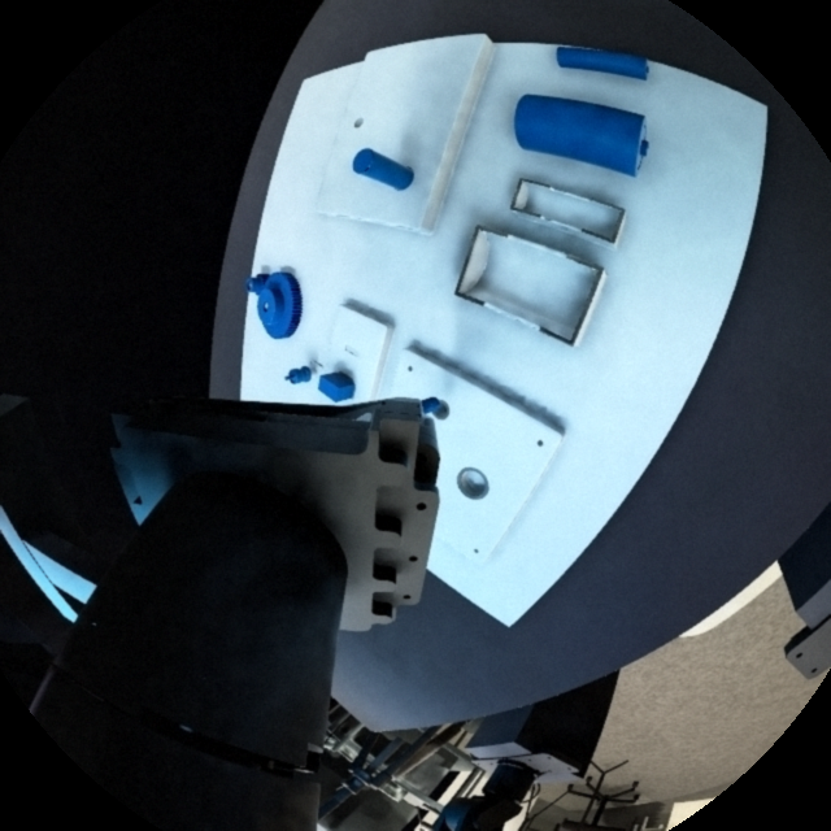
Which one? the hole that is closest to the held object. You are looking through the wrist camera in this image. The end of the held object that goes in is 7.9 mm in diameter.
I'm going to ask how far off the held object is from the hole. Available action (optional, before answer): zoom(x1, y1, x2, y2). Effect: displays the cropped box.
zoom(370, 340, 500, 470)
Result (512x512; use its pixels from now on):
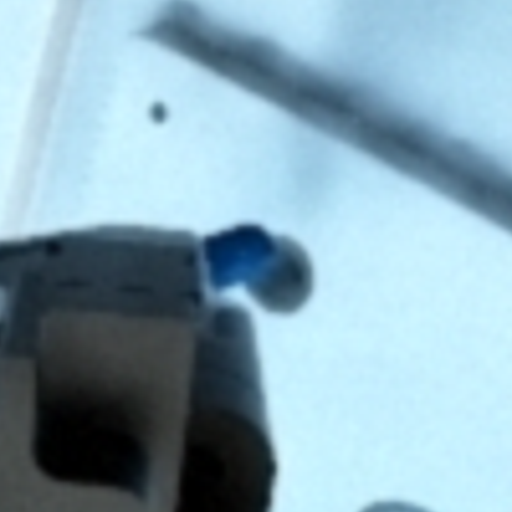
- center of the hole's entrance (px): [277, 274]
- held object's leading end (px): [254, 249]
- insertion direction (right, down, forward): [0.58, -0.24, 0.78]
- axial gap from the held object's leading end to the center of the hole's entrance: 11 mm
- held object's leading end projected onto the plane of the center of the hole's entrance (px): [293, 234]

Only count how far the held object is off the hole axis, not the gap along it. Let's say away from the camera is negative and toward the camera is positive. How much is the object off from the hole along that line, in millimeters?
+5 mm
